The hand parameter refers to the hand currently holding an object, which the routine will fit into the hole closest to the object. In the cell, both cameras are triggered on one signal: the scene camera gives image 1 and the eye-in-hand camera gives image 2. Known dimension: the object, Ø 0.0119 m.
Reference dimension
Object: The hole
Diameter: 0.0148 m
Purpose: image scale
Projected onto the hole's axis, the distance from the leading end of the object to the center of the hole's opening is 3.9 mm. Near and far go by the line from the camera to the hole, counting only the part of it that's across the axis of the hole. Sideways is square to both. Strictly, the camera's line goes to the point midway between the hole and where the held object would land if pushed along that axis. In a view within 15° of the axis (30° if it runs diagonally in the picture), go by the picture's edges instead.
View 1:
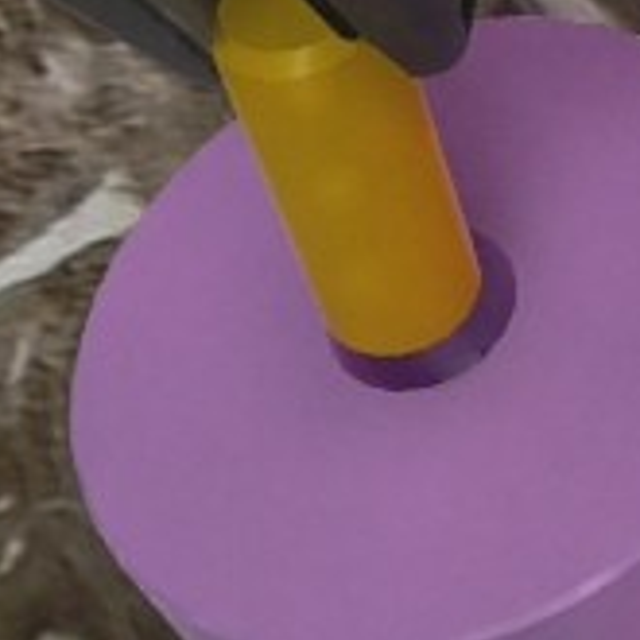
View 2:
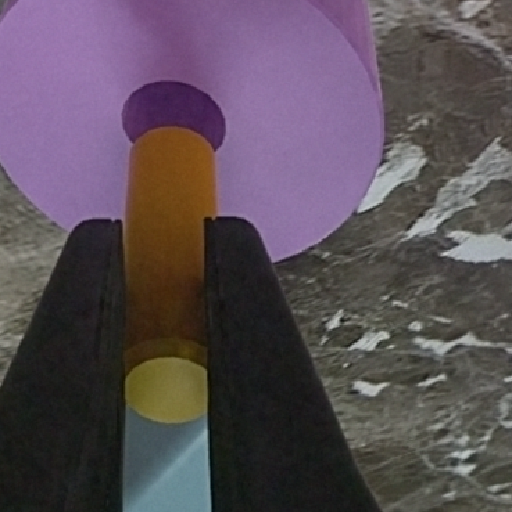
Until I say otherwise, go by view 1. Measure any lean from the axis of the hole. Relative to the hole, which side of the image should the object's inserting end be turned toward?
Right
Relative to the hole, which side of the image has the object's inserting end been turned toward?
Left
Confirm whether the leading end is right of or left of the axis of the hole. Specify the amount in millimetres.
left, 0.8 mm
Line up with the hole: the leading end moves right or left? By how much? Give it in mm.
right, 0.8 mm
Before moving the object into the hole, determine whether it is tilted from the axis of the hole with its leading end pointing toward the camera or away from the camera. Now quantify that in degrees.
away, 3°
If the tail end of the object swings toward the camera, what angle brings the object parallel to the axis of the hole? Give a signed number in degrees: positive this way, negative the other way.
-3
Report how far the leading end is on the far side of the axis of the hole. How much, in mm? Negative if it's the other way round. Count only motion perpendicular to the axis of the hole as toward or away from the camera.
-1.7
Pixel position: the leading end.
(402, 296)
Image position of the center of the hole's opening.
(421, 307)
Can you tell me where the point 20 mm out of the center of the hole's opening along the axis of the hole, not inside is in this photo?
(324, 139)
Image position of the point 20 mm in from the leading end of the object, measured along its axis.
(336, 118)
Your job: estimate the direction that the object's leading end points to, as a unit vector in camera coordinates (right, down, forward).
[0.20, 0.61, 0.76]
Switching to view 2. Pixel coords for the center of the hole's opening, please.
(173, 123)
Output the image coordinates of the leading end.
(172, 155)
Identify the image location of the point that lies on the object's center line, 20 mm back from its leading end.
(171, 285)
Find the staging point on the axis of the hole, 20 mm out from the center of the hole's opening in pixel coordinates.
(152, 245)
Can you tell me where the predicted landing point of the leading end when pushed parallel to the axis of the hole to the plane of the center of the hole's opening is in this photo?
(175, 133)
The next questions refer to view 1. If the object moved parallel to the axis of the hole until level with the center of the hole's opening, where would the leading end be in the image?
(420, 327)
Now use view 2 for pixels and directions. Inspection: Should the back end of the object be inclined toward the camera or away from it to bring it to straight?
The back end should be inclined 2° away from the camera.
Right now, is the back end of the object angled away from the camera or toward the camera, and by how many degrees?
Toward the camera, 2 degrees
